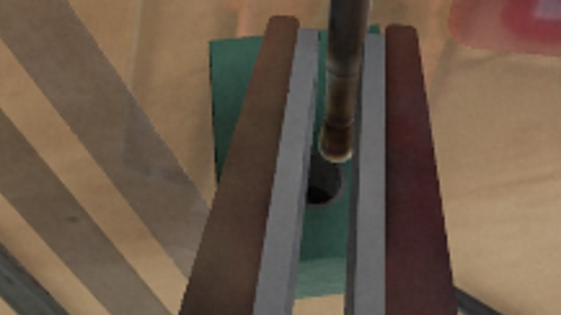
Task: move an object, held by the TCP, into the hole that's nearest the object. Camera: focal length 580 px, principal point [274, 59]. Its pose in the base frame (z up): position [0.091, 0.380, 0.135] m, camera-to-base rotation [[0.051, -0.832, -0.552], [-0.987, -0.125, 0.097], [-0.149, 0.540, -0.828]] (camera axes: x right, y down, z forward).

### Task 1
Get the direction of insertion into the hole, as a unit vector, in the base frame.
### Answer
[-0.91, 0.00, -0.42]
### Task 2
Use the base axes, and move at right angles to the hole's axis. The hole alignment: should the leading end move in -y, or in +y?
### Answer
+y
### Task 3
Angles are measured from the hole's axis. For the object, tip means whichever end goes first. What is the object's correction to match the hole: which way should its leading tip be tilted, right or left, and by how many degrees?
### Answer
Left, 3 degrees
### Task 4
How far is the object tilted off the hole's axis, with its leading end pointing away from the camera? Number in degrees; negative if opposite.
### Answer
-17
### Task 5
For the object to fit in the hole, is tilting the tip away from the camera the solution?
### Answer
Yes
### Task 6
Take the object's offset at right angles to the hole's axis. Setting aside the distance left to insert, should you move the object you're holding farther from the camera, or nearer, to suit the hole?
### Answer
Nearer
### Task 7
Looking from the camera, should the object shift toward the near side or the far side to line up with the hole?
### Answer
Near side
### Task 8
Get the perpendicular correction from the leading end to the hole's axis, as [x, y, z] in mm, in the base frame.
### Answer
[-0.9, 2.8, 2.0]
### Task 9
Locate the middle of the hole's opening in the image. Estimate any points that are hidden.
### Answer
[315, 179]
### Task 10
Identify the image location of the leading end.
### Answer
[336, 148]
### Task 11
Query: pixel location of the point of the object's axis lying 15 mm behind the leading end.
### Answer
[342, 84]
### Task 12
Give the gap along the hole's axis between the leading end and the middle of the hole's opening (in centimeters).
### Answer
1.0
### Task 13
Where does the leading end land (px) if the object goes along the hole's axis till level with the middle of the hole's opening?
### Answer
[332, 169]
